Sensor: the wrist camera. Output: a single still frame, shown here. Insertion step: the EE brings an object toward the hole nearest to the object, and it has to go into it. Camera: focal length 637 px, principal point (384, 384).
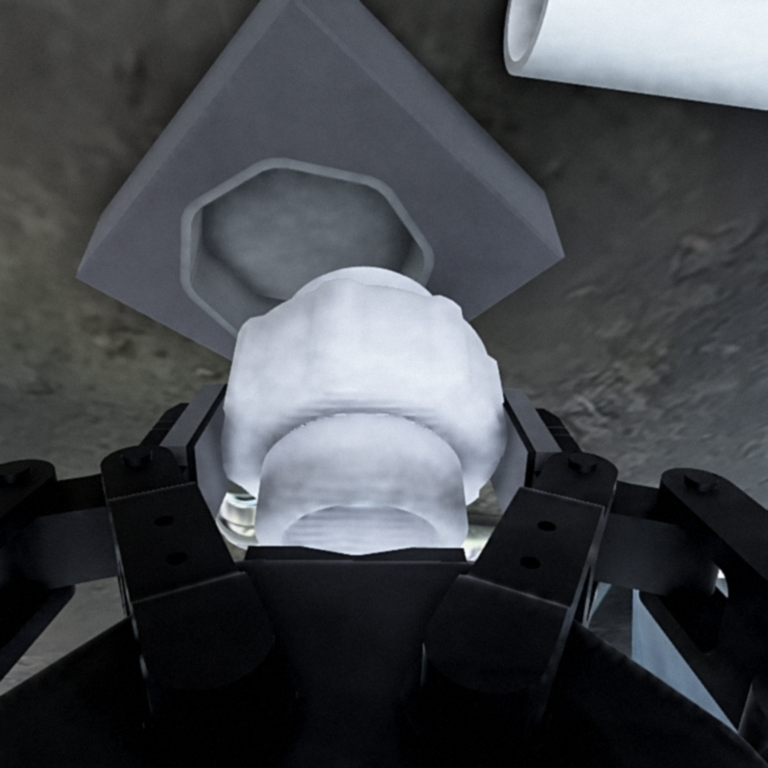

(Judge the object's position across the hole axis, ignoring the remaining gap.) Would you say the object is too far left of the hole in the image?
No

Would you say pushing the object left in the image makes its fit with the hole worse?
No

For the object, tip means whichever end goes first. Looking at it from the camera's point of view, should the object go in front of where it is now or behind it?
behind

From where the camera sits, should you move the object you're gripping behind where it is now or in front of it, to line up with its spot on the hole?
Behind

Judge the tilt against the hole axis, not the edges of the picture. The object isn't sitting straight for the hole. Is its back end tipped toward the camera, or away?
Toward

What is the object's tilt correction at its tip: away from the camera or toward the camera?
The tip needs 2.7° toward the camera.
